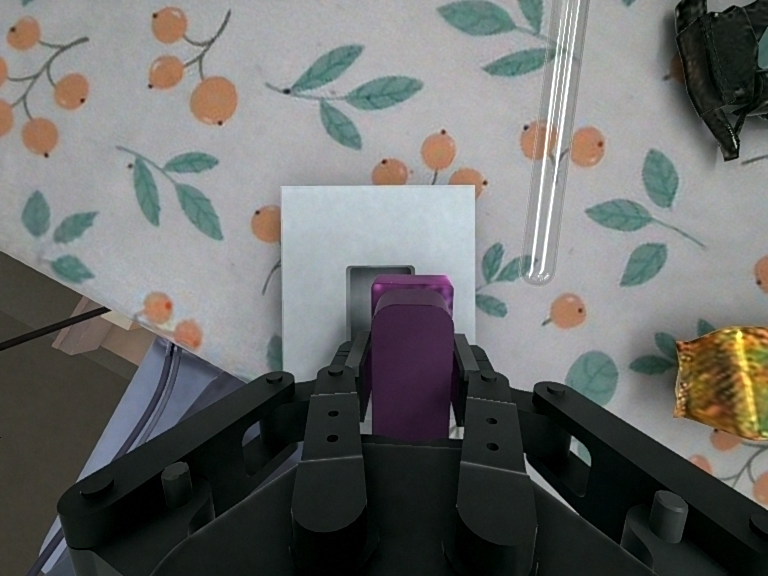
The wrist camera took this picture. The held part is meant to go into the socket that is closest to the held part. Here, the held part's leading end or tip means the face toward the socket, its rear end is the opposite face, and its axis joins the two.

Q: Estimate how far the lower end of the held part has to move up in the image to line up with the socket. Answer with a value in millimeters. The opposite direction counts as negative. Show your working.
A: Leading end at [410, 341], socket at [380, 330]
Gap along the axis ≈ 14.5 mm
Pushed straight in, it lands at [408, 336]
Its miss has a component of 5.9 px down in the image
Scale that way ≈ 1.97 px/mm
Offset = 5.9 / 1.97 = 3.0 mm
Final answer: 3.0

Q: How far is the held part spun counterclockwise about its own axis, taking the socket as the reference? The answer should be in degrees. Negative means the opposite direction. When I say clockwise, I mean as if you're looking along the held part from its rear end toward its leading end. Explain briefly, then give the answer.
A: Across its leading end, its midline runs from [375, 340] to [445, 342]
Matched to the socket, that would run from [375, 341] to [445, 342]
So it's rolled about 1° clockwise
Final answer: -1

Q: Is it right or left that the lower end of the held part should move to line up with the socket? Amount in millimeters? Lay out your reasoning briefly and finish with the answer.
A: Leading end at [410, 341], socket at [380, 330]
Gap along the axis ≈ 14.5 mm
Pushed straight in, it lands at [408, 336]
Its miss has a component of 27.2 px right
Scale that way ≈ 1.98 px/mm
Offset = 27.2 / 1.98 = 13.7 mm
Final answer: left, 13.7 mm

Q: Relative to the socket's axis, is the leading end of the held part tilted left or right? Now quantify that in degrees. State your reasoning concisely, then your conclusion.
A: Leading end at [410, 341]
30 mm back along its center line: [411, 371]
If it were straight, that would be at [416, 354]
The difference has a component of 5.7 px left
At about 2.62 px/mm, that's 5.7 / 2.62 = 2.2 mm
Its rear end leans asin(2.2 / 30) = 4° that way, so its leading end points right
Final answer: right, 4°

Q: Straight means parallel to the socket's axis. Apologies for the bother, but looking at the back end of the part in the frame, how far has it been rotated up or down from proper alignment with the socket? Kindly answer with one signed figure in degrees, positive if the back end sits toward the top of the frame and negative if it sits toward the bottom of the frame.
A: -13°
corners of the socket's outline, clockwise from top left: [345, 265], [415, 265], [415, 395], [346, 396]
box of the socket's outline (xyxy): [345, 265, 415, 396]
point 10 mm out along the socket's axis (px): [380, 333]
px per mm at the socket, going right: 2.0
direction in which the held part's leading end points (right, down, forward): [0.07, -0.24, 0.97]
